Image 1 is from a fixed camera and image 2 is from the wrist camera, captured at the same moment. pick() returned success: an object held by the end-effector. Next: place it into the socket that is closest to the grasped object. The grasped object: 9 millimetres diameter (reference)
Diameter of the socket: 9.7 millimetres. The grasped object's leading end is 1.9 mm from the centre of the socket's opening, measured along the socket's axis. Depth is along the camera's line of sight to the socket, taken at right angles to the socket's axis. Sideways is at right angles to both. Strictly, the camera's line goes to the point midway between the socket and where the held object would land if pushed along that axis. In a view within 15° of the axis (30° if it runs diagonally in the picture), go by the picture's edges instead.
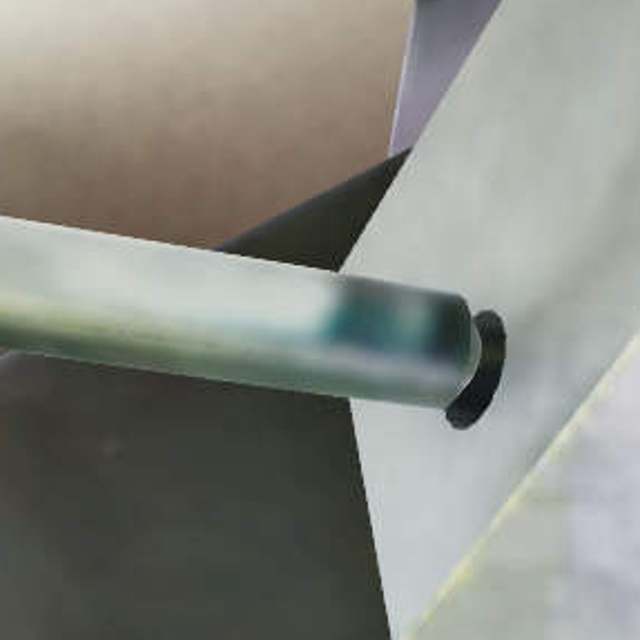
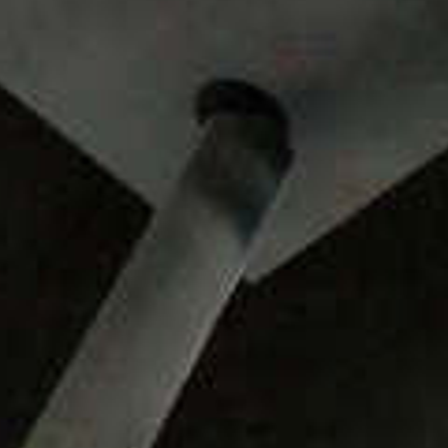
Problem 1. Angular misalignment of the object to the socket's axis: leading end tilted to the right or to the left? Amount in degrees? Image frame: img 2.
0°
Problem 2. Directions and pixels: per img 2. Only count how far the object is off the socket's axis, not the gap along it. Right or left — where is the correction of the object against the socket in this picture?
Left
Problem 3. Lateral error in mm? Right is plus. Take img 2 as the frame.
2.0 mm
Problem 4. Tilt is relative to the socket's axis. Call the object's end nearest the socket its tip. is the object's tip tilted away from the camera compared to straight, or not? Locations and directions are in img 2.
no
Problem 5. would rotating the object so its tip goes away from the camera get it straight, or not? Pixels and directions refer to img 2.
yes
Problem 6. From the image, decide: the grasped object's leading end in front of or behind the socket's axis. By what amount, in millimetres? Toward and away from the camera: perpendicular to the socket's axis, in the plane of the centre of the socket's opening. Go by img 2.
1.9 mm in front
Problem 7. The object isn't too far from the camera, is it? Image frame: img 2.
No, it isn't.
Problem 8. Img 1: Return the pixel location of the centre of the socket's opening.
x=473, y=369
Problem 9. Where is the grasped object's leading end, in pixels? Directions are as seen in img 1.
x=470, y=355
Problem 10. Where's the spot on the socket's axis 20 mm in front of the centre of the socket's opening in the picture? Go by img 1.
x=242, y=303
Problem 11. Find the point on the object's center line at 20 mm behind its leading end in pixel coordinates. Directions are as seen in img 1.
x=222, y=317
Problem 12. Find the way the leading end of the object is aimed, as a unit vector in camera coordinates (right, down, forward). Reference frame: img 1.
[0.93, 0.09, 0.36]
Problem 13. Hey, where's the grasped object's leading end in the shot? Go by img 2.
x=259, y=130
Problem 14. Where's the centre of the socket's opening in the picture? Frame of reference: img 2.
x=241, y=118
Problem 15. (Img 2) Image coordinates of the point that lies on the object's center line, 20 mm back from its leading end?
x=166, y=300
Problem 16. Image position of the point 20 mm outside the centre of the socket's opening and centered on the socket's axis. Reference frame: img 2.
x=158, y=271
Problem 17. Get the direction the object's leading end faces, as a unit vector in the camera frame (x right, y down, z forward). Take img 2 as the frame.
[0.38, -0.66, 0.64]
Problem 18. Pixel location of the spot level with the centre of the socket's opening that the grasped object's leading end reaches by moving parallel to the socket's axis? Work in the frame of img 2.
x=266, y=116
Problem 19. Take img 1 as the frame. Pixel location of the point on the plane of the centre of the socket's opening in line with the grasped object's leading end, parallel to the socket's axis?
x=491, y=361
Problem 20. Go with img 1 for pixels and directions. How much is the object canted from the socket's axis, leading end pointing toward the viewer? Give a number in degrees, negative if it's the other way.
3
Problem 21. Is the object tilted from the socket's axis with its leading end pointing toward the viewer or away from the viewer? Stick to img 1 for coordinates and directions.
toward
